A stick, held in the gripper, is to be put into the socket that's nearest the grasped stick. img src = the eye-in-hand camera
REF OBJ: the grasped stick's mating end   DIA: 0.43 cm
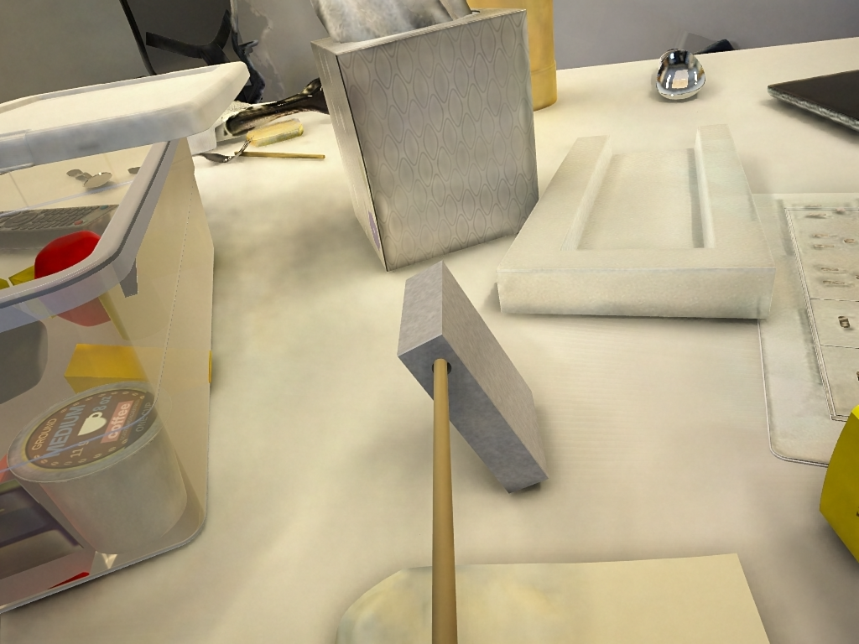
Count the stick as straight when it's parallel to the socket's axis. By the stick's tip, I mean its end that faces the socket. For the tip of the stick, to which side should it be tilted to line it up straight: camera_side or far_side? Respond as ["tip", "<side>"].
["tip", "far_side"]
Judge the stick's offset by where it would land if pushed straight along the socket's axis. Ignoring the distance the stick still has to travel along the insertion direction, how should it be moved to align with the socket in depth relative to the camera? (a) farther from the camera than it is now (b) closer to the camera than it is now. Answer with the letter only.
a
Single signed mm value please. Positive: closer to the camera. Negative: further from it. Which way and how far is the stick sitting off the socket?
4.4
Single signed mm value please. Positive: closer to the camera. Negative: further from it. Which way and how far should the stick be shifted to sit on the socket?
-4.4
